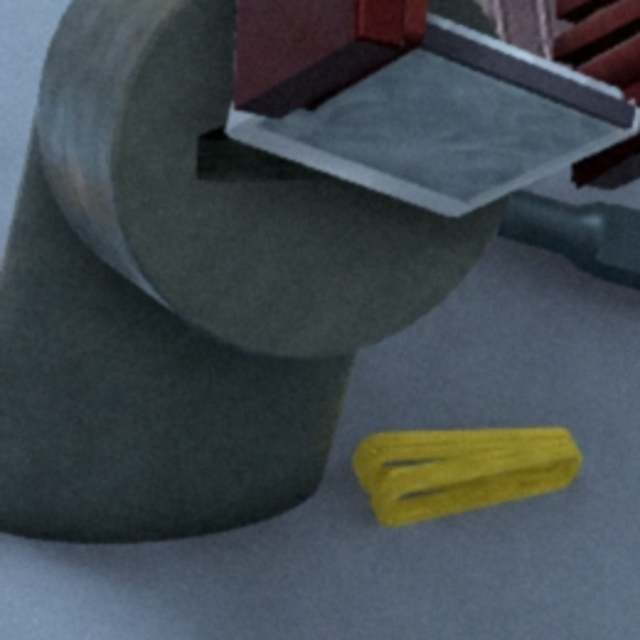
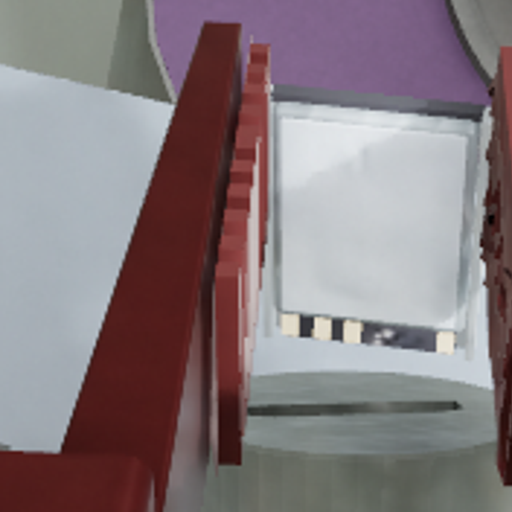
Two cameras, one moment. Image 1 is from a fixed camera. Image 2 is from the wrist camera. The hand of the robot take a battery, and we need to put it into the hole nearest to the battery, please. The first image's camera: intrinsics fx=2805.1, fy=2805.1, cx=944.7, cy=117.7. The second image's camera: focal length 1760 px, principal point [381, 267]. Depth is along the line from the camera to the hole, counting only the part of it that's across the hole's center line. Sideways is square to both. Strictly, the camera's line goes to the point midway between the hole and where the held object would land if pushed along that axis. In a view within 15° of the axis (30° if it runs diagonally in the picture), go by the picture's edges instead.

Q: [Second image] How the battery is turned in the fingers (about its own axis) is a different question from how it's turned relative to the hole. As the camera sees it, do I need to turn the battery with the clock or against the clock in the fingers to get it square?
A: against

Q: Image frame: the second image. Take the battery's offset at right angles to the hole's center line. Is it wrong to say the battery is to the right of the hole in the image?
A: No

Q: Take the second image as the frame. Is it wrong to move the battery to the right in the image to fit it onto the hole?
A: Yes

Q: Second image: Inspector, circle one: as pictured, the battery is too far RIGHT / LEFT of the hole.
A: Right

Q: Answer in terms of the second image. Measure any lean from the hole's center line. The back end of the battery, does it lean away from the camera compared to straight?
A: No

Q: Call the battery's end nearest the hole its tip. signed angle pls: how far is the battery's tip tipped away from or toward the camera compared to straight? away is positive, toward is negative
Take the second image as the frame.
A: +27°

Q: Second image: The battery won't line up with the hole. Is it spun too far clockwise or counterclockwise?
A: It's spun 21° too far clockwise.

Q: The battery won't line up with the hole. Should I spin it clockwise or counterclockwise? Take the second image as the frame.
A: Spin it 21° counterclockwise.

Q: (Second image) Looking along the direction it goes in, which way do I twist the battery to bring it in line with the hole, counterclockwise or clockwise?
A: Twist it 21° counterclockwise.
